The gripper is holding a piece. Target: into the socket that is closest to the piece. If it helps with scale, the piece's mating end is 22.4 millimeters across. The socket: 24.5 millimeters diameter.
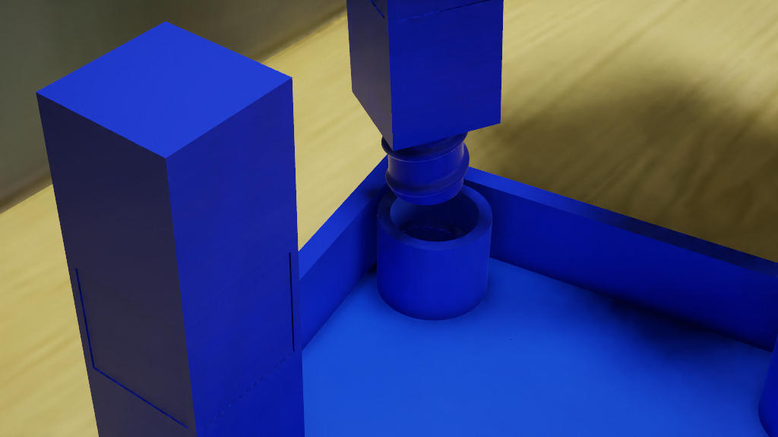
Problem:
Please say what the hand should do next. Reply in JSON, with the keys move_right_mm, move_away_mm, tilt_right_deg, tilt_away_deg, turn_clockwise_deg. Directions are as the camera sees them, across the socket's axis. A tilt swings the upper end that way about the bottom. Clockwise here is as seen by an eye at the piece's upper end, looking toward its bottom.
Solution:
{"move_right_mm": 2.9, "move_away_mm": -2.6, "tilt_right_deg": 3, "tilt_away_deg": 1, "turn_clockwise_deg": 0}
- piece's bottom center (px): (425, 183)
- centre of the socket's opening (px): (434, 213)
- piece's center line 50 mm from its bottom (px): (422, 22)
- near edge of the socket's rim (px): (433, 241)
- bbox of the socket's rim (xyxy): [390, 186, 479, 241]
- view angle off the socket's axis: 52°
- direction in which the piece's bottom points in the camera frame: [0.03, 0.77, 0.63]
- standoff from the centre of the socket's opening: 8.3 mm
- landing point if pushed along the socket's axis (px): (424, 207)
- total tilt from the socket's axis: 3°
